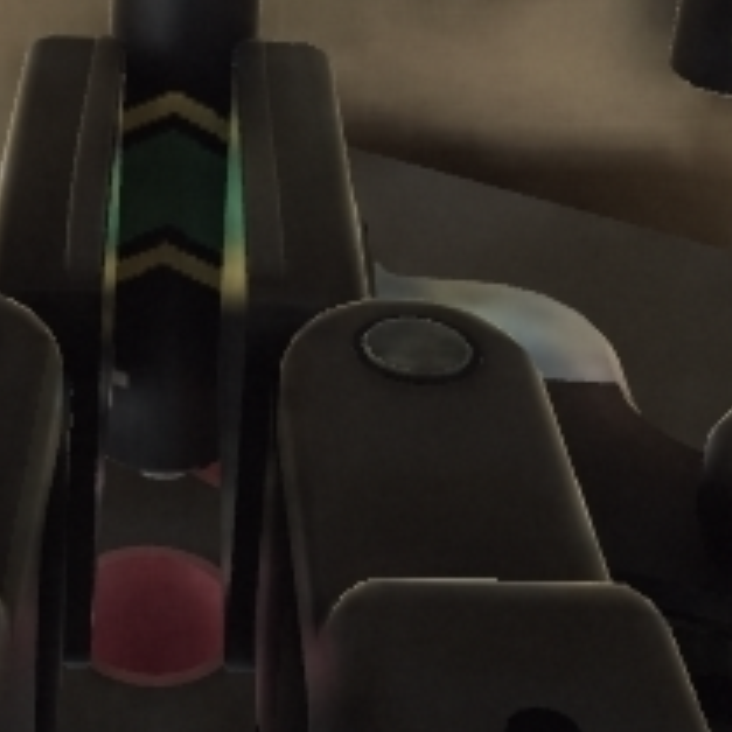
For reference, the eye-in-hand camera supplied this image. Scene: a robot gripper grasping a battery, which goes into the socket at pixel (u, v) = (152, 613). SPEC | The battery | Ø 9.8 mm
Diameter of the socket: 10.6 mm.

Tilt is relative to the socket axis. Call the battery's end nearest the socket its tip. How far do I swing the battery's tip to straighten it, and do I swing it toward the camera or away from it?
17°, away from the camera
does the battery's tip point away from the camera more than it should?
no
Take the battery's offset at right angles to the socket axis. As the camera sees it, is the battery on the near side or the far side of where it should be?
the far side
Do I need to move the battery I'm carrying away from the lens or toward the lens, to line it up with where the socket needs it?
I need to move it toward the lens.
